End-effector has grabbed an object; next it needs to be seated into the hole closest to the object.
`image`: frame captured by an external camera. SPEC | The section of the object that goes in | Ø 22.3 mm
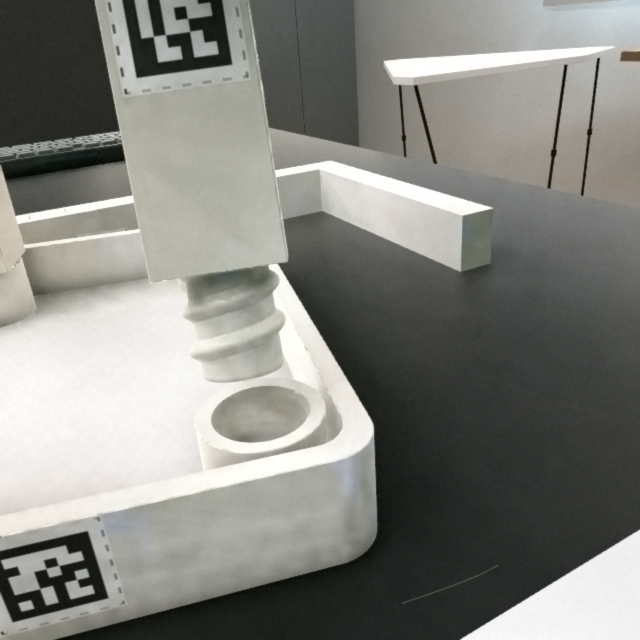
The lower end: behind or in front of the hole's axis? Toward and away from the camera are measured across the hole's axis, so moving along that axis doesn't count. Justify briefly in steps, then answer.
Lower end at [244, 372], hole at [260, 412]
Gap along the axis ≈ 10.7 mm
Pushed straight in, it lands at [249, 408]
Its miss has a component of 5.3 px away from the viewer
Scale that way ≈ 2.21 px/mm
Offset = 5.3 / 2.21 = 2.4 mm
=> Behind
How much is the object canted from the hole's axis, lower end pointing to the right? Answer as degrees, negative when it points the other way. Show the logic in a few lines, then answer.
Lower end at [244, 372]
50 mm back along its center line: [208, 164]
If it were straight, that would be at [214, 165]
The difference has a component of 7.1 px to the left
At about 4.58 px/mm, that's 7.1 / 4.58 = 1.6 mm
Its back end leans asin(1.6 / 50) = 2° that way, so its lower end points to the right
=> +2
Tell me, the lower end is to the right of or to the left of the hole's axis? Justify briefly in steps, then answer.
Lower end at [244, 372], hole at [260, 412]
Gap along the axis ≈ 10.7 mm
Pushed straight in, it lands at [249, 408]
Its miss has a component of 10.4 px to the left
Scale that way ≈ 4.02 px/mm
Offset = 10.4 / 4.02 = 2.6 mm
=> Left
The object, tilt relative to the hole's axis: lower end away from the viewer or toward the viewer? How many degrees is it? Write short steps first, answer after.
If it were straight, the object would be seen about 60° from end-on
It's seen about 77° from end-on
Its back end leans 77 - 60 = 17° away from the viewer, so its lower end points toward the viewer
=> Toward, 17°
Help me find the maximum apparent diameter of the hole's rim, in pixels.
98 px
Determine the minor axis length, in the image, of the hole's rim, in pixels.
54 px
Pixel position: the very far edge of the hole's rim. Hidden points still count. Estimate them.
[256, 386]
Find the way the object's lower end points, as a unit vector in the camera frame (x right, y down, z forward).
[0.15, 0.98, 0.16]
